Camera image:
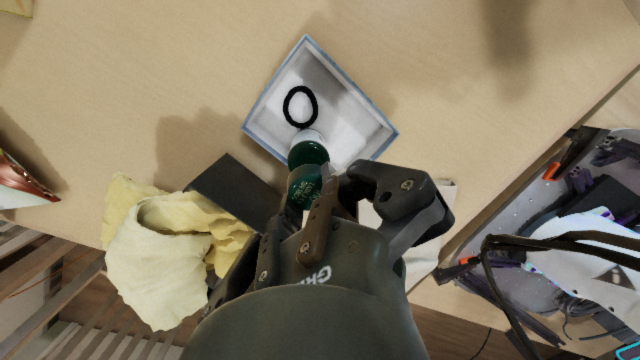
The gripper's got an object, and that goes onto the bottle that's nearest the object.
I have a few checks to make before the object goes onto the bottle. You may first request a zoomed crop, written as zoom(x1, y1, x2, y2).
zoom(250, 120, 350, 220)
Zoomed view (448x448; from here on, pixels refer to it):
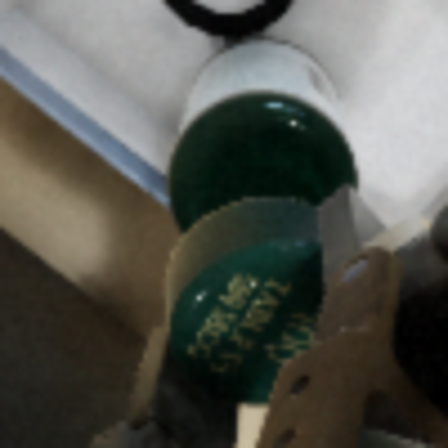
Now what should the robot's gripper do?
Swing the object's rear end 9° left and 11° toward the camera, pivoting on its leading end. Shift the object 1.9 mm away from the camera. Then guide it straight on.
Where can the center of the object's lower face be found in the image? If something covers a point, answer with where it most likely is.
x=262, y=278
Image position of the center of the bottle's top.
x=262, y=227
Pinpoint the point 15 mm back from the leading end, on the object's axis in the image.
x=274, y=325
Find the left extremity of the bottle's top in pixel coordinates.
x=196, y=226
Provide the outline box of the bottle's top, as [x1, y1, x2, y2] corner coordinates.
[196, 164, 327, 286]
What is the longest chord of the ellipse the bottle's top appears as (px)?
132 px
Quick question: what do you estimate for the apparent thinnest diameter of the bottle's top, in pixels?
120 px
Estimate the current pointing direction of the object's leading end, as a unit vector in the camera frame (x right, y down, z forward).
[-0.20, -0.58, 0.79]
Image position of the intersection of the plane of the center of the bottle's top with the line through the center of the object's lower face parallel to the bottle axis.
x=262, y=220
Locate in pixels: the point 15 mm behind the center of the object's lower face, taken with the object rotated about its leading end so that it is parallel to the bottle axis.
x=262, y=313
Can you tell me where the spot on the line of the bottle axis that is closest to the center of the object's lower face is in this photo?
x=262, y=286
